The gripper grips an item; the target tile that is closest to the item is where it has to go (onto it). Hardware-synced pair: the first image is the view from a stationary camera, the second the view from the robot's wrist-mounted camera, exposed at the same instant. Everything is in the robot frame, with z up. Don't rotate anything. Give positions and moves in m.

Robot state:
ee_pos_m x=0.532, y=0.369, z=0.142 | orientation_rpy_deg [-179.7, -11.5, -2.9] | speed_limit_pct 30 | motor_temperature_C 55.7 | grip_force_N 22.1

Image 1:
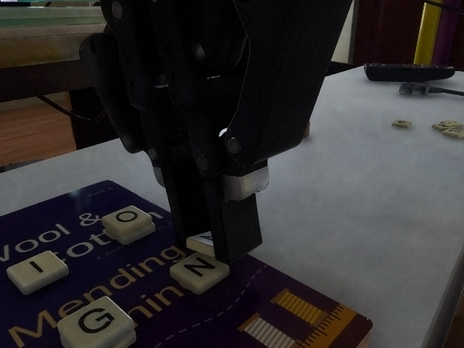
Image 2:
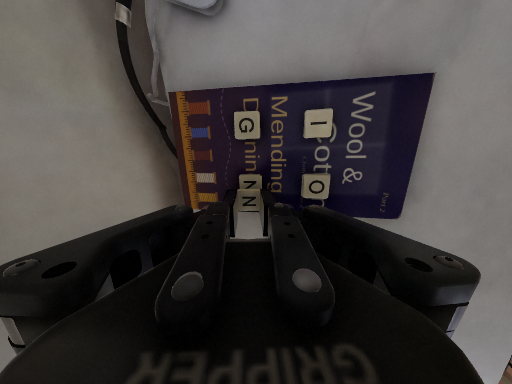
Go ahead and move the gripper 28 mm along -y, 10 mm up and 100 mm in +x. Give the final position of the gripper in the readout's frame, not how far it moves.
x=0.632, y=0.341, z=0.152

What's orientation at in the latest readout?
[-179.7, -11.5, -2.9]

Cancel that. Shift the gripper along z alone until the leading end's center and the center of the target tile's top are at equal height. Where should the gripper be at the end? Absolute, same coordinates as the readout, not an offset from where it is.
x=0.532, y=0.369, z=0.137
